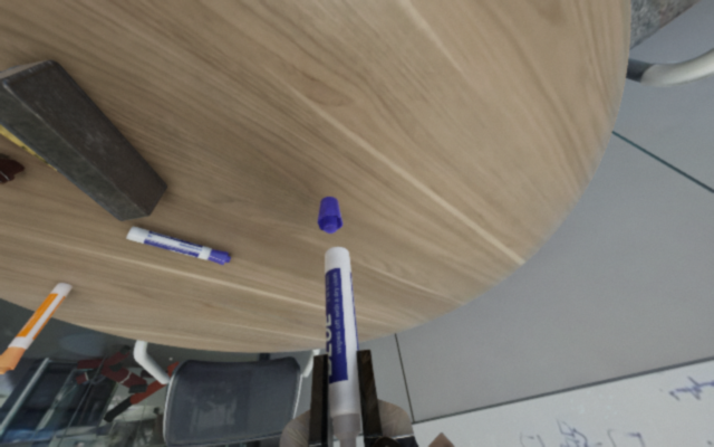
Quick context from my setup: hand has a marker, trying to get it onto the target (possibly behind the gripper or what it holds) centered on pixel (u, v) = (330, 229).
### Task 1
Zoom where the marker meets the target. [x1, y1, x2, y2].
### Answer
[300, 180, 420, 300]
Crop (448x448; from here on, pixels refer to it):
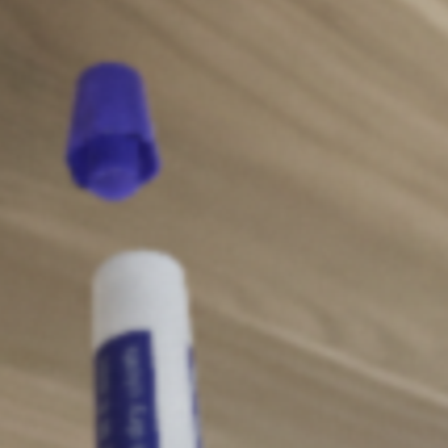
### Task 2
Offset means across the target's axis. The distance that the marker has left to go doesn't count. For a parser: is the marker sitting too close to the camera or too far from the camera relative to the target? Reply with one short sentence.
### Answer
It is too far from the camera.
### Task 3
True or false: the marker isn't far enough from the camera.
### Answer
False
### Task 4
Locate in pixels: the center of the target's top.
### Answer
[114, 185]
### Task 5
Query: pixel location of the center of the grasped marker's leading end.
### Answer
[138, 278]
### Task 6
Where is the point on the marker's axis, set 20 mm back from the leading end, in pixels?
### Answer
[144, 369]
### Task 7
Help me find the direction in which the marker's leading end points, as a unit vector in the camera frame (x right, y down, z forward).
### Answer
[-0.10, -0.71, 0.70]
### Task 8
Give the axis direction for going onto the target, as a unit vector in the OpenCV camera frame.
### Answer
[-0.11, -0.72, 0.68]
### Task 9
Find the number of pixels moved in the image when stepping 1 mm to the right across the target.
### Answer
5.1
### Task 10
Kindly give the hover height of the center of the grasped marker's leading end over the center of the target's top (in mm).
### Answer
18.6 mm
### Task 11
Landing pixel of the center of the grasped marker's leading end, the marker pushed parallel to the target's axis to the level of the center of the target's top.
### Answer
[133, 204]
